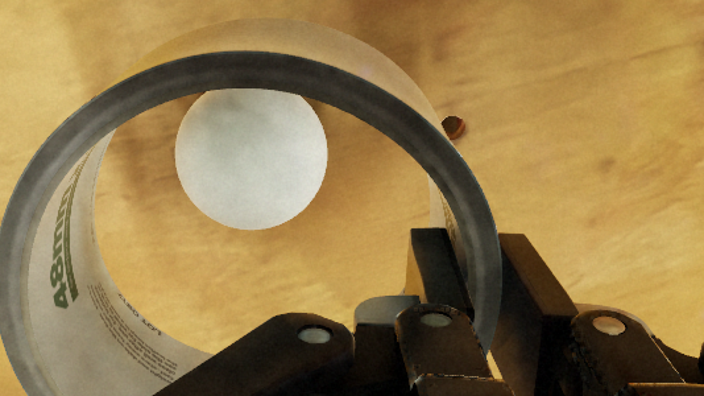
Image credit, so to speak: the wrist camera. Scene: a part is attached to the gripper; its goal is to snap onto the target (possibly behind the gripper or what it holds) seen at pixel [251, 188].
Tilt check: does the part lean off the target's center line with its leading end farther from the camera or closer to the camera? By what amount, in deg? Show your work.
If it were straight, the part would be seen about 29° from end-on
It's seen about 19° from end-on
Its rear end leans 29 - 19 = 10° closer to the camera, so its leading end points farther from the camera
=> 10° farther

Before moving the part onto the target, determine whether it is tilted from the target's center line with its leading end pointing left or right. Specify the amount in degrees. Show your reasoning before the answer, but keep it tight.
Leading end at (260, 210)
30 mm back along its center line: (249, 259)
If it were straight, that would be at (260, 282)
The difference has a component of 10.9 px left
At about 4.98 px/mm, that's 10.9 / 4.98 = 2.2 mm
Its rear end leans asin(2.2 / 30) = 4° that way, so its leading end points right
=> 4° right

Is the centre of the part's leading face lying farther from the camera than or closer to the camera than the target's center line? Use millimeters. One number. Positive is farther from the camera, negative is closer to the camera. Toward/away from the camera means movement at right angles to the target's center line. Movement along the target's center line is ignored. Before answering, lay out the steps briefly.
Leading end at (260, 210), target at (251, 188)
Gap along the axis ≈ 9.9 mm
Pushed straight on, it lands at (259, 190)
Its miss has a component of 1.3 px farther from the camera
Scale that way ≈ 3.63 px/mm
Offset = 1.3 / 3.63 = 0.4 mm
=> 0.4

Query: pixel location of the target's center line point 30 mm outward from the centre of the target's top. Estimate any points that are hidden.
(251, 255)

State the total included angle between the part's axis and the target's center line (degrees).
11
